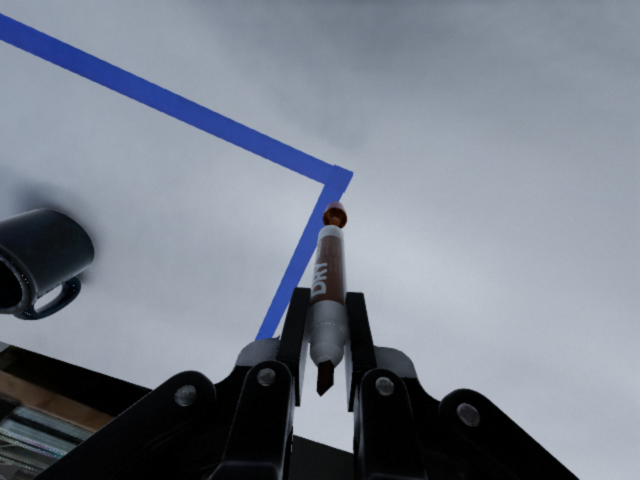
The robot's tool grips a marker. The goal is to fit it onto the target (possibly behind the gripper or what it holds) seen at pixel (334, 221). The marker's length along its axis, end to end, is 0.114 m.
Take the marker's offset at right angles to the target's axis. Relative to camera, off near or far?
Far
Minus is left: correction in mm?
1.9 mm
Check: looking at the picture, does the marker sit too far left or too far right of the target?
Too far left
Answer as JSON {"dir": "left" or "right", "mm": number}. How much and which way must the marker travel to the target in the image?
{"dir": "right", "mm": 1.9}
